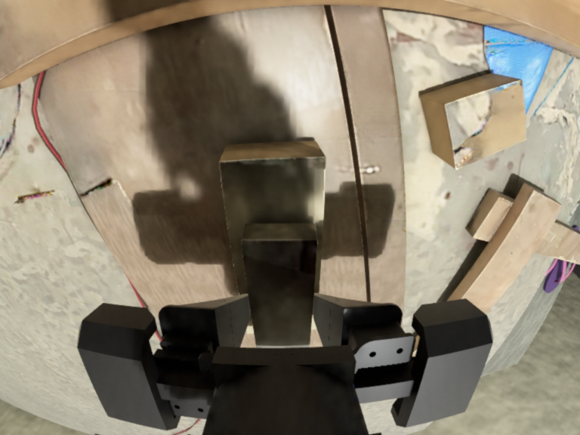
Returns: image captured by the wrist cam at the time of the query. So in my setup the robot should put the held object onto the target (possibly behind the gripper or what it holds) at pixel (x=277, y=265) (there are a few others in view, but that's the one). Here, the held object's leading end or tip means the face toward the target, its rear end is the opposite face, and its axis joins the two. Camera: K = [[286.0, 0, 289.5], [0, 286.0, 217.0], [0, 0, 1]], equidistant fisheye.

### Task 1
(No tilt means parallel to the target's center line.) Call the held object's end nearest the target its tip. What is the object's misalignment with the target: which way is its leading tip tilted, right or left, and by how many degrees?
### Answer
Right, 4 degrees

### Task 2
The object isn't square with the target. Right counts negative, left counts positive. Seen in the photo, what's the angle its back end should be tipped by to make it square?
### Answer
-4°

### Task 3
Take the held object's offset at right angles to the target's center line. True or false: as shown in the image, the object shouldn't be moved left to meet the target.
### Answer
False

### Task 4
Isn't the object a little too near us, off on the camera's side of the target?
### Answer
No

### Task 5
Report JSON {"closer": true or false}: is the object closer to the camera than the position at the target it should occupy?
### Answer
{"closer": false}
